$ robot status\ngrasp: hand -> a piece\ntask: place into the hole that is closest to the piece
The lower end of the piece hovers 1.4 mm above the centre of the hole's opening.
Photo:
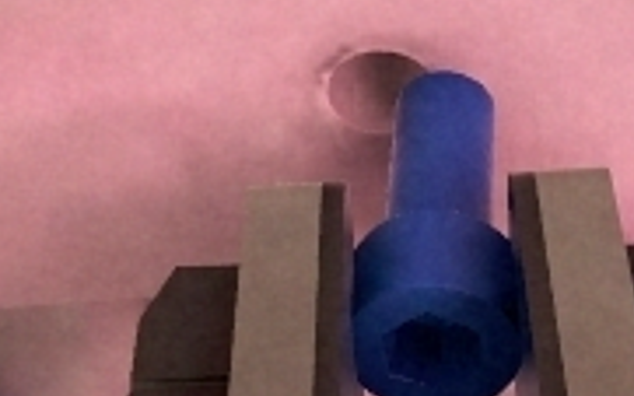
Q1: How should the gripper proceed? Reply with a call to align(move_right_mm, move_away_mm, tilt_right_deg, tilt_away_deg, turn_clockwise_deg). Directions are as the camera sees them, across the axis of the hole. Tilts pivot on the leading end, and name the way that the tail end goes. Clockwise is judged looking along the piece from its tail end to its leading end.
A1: align(-5.0, 0.3, 0, 3, 0)

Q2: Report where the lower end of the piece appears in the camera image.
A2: [445, 106]

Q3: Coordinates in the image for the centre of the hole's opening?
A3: [381, 94]

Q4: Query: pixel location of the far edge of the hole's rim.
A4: [379, 134]

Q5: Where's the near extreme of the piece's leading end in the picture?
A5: [448, 67]

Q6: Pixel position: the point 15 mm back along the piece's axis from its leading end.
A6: [438, 236]

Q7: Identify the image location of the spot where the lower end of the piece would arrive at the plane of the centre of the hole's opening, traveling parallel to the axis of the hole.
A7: [445, 95]
